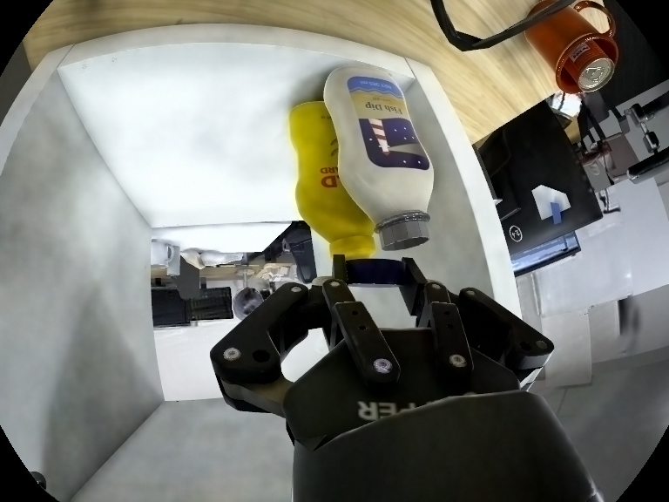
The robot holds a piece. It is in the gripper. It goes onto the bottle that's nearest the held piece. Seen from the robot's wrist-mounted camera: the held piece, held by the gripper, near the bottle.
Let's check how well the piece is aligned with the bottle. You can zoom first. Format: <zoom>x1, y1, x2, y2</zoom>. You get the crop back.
<zoom>300, 140, 510, 350</zoom>
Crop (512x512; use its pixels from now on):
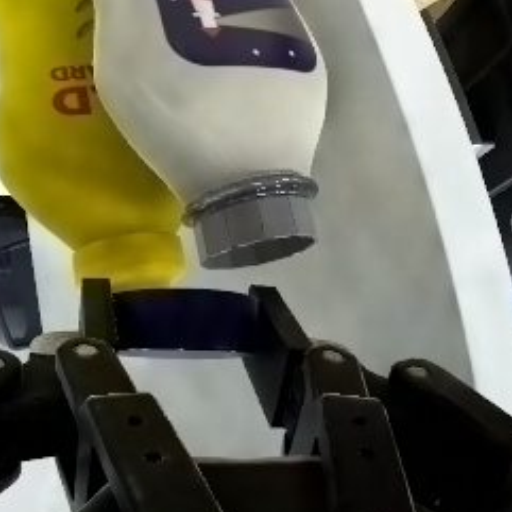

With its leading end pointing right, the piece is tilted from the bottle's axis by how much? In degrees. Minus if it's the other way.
+12

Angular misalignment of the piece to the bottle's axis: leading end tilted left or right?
right

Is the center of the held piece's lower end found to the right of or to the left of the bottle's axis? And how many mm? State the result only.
24 mm left

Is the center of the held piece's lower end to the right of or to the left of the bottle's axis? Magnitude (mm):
24 mm left

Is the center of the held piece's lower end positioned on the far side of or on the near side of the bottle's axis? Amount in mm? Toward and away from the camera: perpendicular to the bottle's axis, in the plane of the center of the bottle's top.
Unclear from this view: probably between 19 mm to the near side and 7 mm to the near side. I'd look again from closer, or from another side.
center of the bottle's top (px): (260, 253)
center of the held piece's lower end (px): (180, 300)
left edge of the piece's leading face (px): (105, 300)
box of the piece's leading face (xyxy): [104, 287, 257, 310]
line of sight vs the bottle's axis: 78°
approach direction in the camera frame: [-0.16, -0.96, 0.23]
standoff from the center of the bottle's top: 10 mm
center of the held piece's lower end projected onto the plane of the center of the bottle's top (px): (173, 264)
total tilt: 12°
